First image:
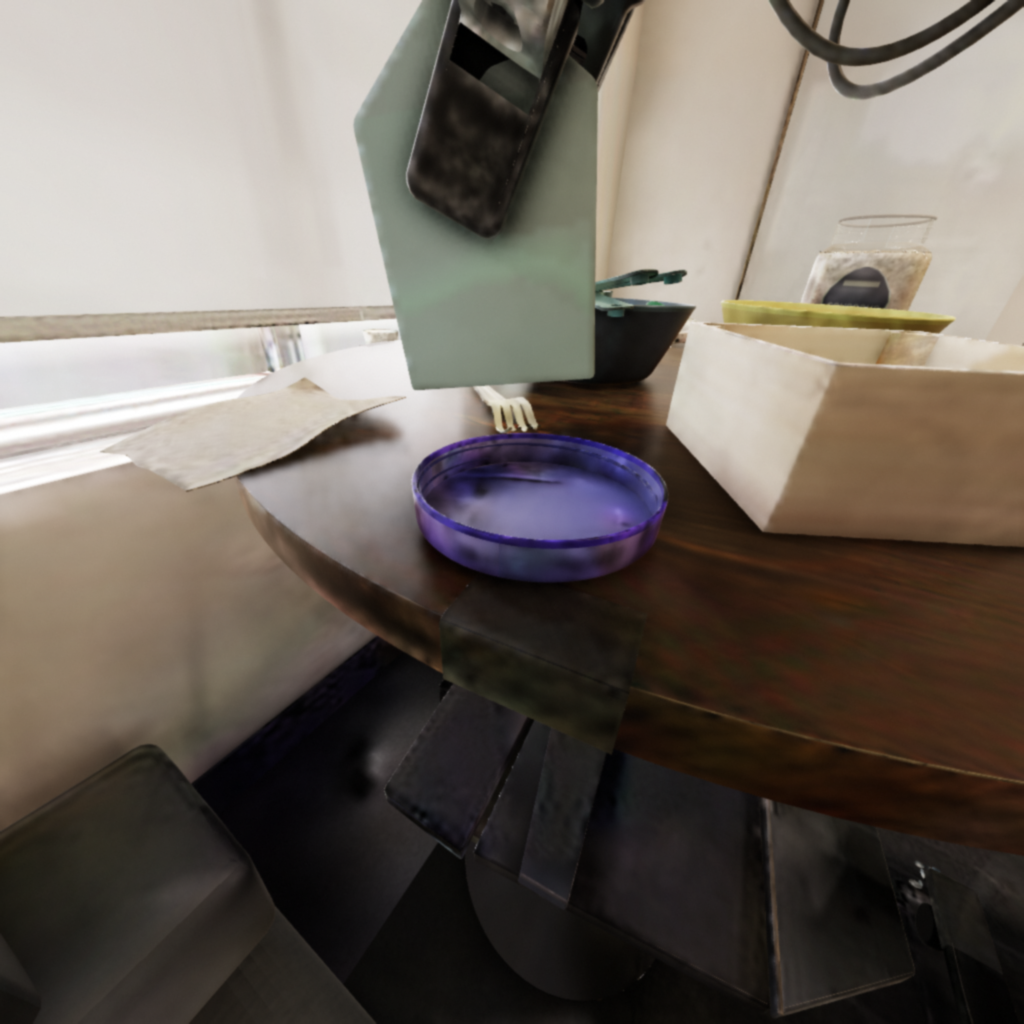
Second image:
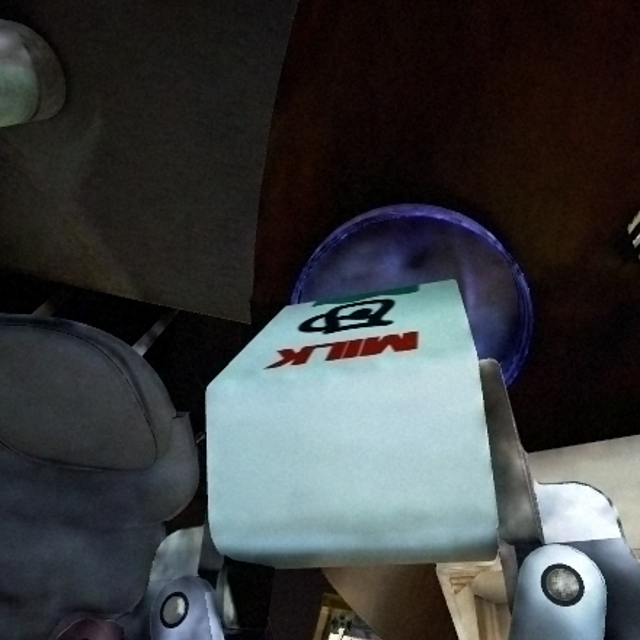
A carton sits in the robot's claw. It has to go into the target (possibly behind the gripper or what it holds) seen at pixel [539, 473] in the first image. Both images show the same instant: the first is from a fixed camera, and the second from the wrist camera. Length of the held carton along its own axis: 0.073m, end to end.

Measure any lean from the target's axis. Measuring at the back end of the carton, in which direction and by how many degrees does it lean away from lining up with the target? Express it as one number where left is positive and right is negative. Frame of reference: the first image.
+7°
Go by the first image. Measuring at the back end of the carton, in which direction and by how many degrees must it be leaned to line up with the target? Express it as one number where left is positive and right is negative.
-7°
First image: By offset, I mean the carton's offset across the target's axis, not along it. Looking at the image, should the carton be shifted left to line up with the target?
No
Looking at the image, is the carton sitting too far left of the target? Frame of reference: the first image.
Yes
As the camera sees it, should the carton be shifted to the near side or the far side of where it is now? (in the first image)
the far side
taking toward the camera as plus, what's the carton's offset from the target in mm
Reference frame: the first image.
+5.7 mm
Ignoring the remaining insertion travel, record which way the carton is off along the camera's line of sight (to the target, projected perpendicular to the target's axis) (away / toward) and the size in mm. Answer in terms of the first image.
Toward, 5.7 mm
